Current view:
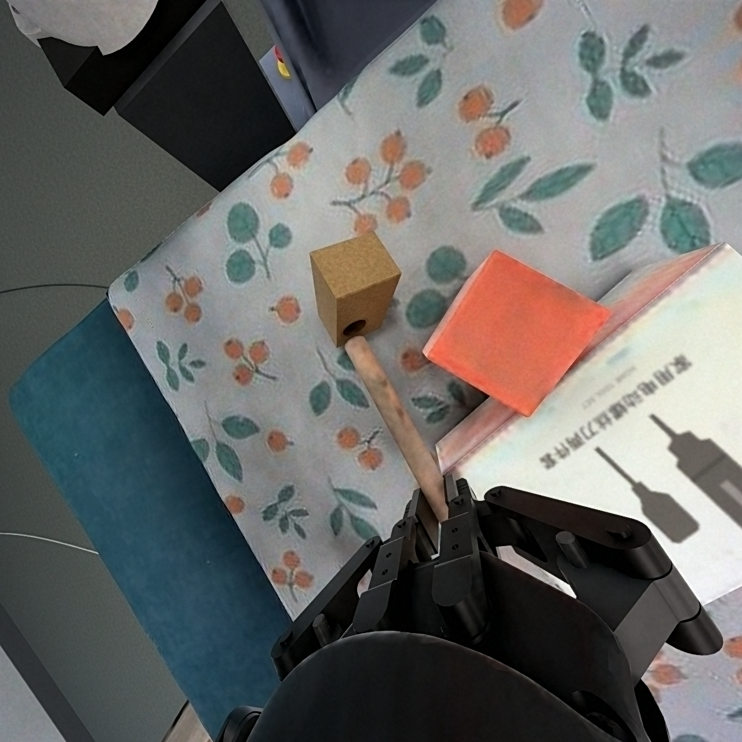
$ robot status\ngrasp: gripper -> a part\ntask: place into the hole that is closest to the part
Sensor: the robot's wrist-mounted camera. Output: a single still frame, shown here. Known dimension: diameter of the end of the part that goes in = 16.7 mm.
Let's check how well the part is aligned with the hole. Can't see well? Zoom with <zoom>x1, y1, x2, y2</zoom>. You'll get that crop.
<zoom>320, 290, 430, 400</zoom>
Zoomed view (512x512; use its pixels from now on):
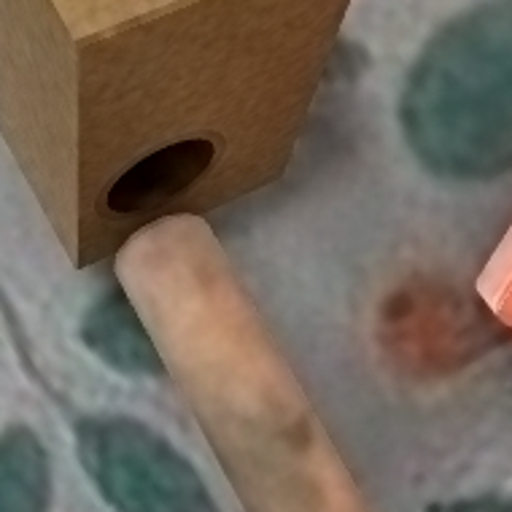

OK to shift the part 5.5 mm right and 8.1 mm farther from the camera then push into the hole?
Not yet. That move goes the wrong way. Swing the part's tail end 3 degrees closer to the camera, pivoting on its leading end. Move the part 5.5 mm right and 8.1 mm closer to the camera. Then push it straight in.

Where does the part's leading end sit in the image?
(150, 228)

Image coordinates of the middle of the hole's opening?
(161, 176)

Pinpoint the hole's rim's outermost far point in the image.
(171, 196)

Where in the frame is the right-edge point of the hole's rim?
(214, 146)

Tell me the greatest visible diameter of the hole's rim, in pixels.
122

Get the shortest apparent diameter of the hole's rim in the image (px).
46

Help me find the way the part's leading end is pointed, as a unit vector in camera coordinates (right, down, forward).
[-0.48, -0.87, 0.15]

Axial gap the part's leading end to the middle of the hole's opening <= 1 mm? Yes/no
No

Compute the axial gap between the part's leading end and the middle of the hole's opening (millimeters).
3.4

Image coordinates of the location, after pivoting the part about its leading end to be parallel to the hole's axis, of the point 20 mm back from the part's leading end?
(210, 334)

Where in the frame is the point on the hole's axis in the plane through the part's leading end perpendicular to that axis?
(171, 194)

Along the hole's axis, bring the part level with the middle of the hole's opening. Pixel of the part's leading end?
(140, 210)

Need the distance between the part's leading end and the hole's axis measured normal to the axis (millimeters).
9.8
